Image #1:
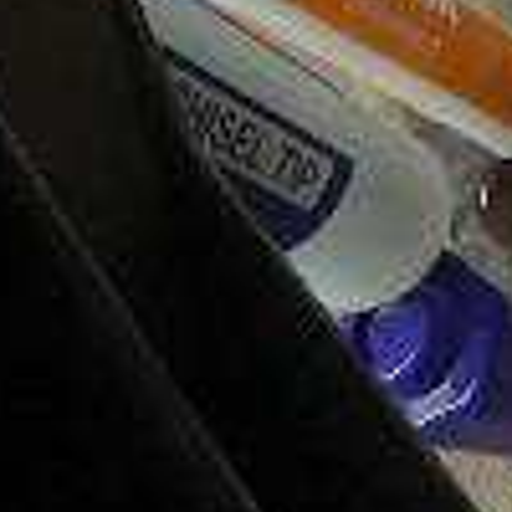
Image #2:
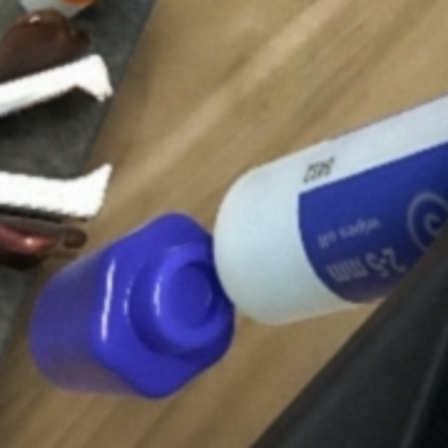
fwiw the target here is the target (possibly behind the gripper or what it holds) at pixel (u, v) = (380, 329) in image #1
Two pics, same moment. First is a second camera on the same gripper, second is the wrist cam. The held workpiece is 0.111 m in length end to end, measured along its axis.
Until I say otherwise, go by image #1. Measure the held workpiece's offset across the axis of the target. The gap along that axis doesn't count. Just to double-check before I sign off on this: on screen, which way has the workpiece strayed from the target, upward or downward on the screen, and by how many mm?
Upward, 9.0 mm
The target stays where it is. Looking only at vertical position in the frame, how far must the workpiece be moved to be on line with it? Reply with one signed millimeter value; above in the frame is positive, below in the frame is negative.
-9.0 mm
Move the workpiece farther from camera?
No
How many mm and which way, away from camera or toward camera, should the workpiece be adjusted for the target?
3.0 mm toward the camera.
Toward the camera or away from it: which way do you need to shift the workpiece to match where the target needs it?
Toward
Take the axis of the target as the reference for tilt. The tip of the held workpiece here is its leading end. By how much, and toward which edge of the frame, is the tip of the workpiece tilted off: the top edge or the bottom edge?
4° toward the bottom edge
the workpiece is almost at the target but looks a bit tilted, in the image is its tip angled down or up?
its tip is angled down.
